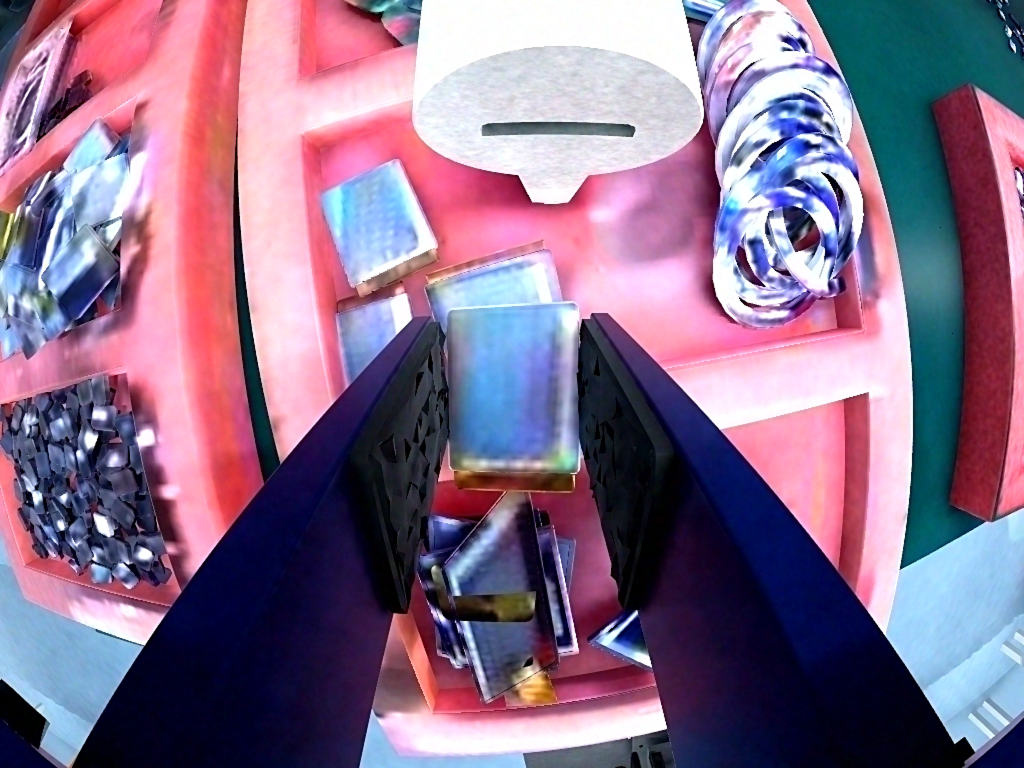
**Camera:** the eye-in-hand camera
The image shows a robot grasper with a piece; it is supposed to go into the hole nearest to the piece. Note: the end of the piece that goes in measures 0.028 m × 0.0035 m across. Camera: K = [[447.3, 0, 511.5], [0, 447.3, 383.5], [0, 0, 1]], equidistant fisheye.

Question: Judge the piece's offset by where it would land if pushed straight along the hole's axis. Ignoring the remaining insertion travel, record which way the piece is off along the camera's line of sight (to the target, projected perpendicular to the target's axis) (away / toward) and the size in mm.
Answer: Away, 12 mm

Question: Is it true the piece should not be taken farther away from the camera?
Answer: Yes

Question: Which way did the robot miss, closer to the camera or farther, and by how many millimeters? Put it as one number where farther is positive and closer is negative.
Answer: +12 mm

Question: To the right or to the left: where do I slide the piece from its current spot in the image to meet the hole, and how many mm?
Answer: To the right, 10 mm

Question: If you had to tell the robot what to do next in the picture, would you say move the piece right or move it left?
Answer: I'd say move it right.
